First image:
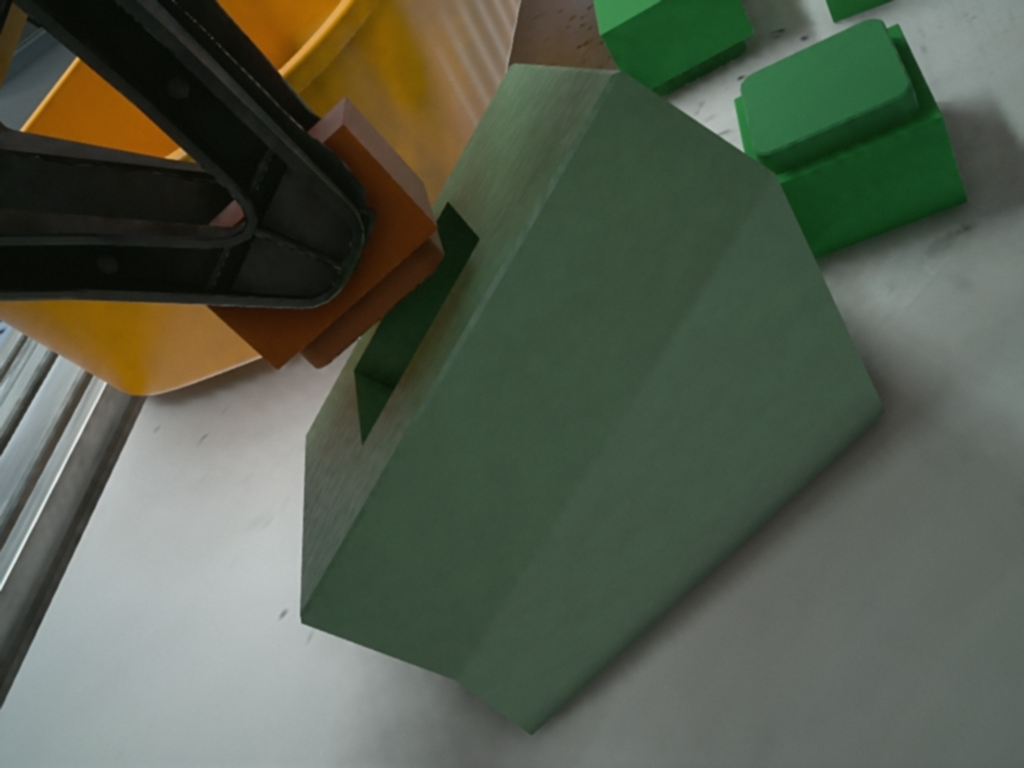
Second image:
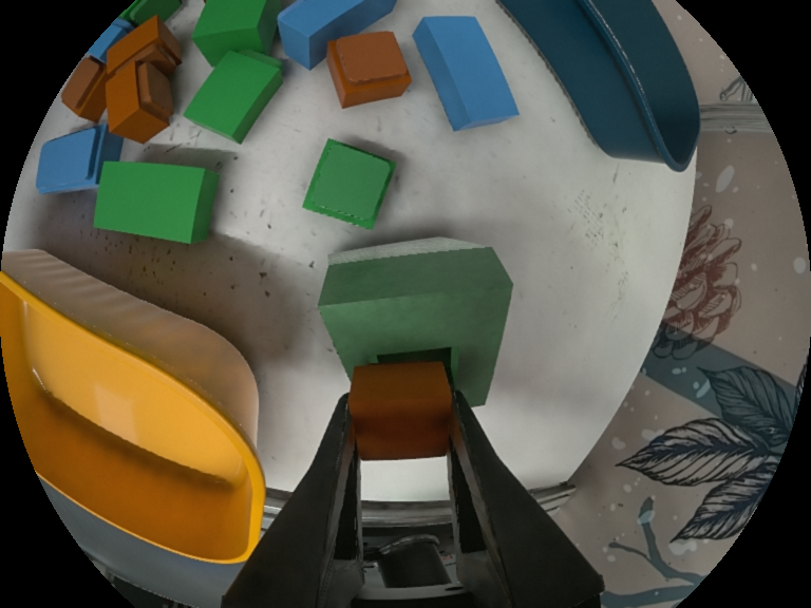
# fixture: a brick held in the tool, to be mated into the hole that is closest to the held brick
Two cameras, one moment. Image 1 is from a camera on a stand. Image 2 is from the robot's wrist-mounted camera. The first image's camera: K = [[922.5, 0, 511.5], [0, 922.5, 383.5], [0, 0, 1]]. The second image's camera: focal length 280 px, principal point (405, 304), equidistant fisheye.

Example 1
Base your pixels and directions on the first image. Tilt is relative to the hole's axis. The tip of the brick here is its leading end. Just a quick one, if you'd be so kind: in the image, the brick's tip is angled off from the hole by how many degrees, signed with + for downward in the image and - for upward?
+18°
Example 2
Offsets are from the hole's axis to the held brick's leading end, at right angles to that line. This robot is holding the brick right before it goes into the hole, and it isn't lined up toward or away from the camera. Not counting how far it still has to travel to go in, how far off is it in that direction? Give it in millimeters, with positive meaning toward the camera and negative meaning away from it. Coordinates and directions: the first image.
-7.1 mm
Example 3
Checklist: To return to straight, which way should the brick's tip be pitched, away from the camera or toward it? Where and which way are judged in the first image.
The tip should be pitched 5° toward the camera.
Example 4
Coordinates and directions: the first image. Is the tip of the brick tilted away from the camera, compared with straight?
Yes
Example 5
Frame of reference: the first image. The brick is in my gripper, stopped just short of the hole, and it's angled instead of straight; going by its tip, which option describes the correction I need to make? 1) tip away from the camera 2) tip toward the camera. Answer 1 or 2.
2
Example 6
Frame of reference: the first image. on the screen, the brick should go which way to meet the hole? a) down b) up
a
